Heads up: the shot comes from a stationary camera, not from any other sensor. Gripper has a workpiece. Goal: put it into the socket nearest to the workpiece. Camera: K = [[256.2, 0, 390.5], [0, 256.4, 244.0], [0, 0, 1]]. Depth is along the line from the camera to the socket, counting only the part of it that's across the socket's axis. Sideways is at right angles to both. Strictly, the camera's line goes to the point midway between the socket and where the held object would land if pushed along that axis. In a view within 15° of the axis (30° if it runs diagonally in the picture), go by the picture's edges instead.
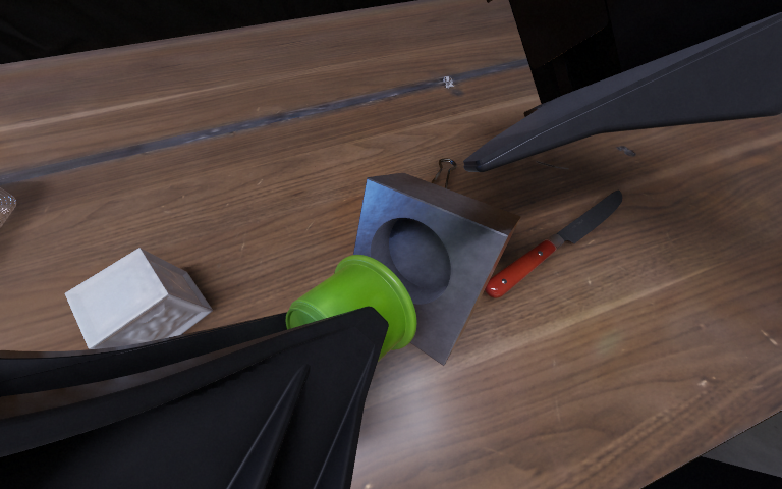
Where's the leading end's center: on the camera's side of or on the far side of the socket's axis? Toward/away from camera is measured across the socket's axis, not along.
far side
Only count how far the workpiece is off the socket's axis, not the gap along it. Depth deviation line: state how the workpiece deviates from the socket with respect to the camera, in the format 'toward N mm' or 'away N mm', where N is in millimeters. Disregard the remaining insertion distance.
away 6.2 mm
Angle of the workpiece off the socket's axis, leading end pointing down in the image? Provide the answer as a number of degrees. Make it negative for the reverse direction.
-1
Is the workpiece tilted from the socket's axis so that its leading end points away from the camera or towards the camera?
towards
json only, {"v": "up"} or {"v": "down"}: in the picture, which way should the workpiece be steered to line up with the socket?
{"v": "up"}
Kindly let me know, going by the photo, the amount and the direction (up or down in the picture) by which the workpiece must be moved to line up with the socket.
Up, 6.0 mm
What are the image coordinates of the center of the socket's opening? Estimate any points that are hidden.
(406, 262)
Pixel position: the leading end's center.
(373, 301)
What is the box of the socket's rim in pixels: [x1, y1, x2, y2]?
[370, 217, 450, 303]
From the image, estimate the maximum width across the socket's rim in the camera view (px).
92
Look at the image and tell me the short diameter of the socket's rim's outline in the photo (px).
74
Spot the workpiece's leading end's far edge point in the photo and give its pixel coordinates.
(351, 317)
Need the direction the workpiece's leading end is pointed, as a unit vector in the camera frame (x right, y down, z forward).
[0.60, -0.36, 0.72]
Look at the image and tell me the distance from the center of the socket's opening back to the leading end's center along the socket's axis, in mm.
32.7
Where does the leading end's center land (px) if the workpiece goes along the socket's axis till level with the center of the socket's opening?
(406, 275)
